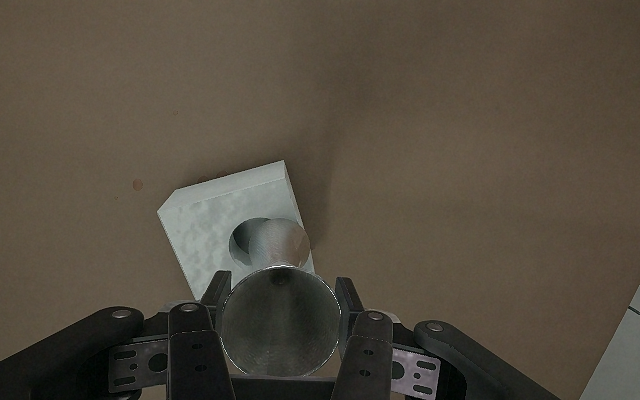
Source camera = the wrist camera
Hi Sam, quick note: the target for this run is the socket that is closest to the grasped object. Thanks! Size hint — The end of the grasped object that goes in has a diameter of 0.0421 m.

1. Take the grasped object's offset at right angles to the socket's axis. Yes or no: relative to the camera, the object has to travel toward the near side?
No

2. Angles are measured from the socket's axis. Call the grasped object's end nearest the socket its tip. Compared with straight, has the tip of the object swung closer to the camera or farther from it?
farther

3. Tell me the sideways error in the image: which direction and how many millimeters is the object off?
Right, 13.3 mm

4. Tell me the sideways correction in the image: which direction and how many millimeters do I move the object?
Left, 13.3 mm
